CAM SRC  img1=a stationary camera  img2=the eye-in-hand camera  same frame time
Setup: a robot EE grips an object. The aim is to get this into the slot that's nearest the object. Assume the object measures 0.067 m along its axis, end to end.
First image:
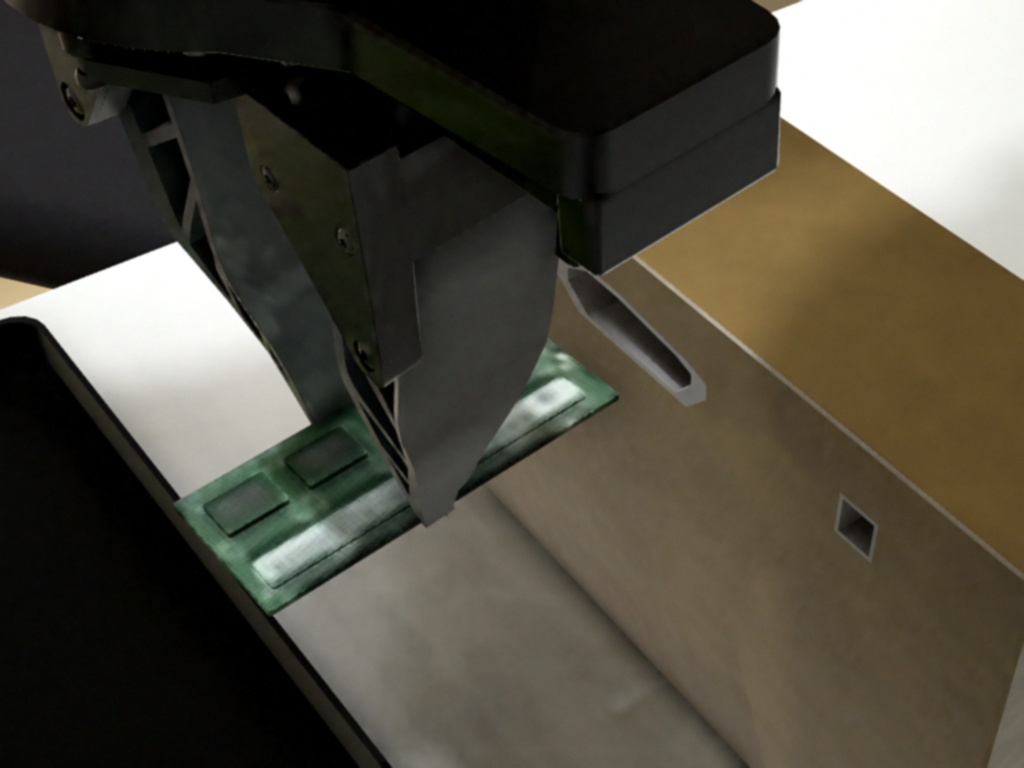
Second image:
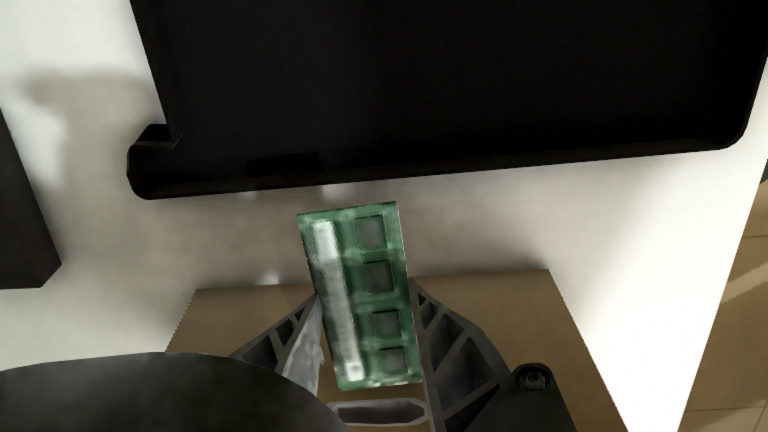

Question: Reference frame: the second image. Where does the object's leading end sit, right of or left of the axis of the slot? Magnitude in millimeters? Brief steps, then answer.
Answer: Leading end at [381, 385], slot at [374, 412]
Gap along the axis ≈ 10.7 mm
Pushed straight in, it lands at [383, 407]
Its miss has a component of 9.0 px right
Scale that way ≈ 2.91 px/mm
Offset = 9.0 / 2.91 = 3.1 mm
=> Right, 3.1 mm

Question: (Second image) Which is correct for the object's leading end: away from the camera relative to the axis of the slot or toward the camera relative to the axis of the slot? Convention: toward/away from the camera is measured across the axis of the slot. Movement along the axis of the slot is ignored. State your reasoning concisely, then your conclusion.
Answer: The second image: leading end at [381, 385], slot at [374, 412]
The first image: leading end at [564, 352], slot at [626, 328]
Let g be the gap along the axis, d the offset away from the second image's camera, and s the offset to the right in the second image
s ≈ 3.1 mm
In the second image it looks 8.1 mm out along the axis: 0.63 g + 0.78 d - 0.01 s = 8.1
In the first image it looks 11.1 mm out along the axis: 0.88 g + 0.31 d + 0.36 s = 11.1
Solving: g = 10.7 mm, d = 1.8 mm
=> Away

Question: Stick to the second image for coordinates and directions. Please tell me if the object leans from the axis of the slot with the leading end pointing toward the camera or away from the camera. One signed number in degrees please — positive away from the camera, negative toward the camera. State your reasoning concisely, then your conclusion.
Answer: Leading end at [381, 385]
50 mm back along its center line: [356, 259]
If it were straight, that would be at [369, 264]
The difference has a component of 7.1 px away from the camera
At about 2.0 px/mm, that's 7.1 / 2.0 = 3.6 mm
Its back end leans asin(3.6 / 50) = 4° that way, so its leading end points toward the camera
=> -4

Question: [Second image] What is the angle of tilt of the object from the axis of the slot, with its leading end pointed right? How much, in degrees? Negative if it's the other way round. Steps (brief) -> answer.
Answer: Leading end at [381, 385]
50 mm back along its center line: [356, 259]
If it were straight, that would be at [369, 264]
The difference has a component of 12.2 px left
At about 3.47 px/mm, that's 12.2 / 3.47 = 3.5 mm
Its back end leans asin(3.5 / 50) = 4° that way, so its leading end points right
=> 4
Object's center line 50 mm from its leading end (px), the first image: [312, 502]
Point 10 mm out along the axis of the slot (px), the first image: [577, 350]
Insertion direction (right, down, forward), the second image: [0.07, 0.86, 0.50]
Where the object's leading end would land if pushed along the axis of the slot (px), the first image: [616, 328]

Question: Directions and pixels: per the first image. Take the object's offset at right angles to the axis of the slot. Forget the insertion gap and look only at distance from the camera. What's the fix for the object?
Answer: Move it toward the camera.

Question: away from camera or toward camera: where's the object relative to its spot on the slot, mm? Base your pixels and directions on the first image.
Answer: away from camera, 3.6 mm
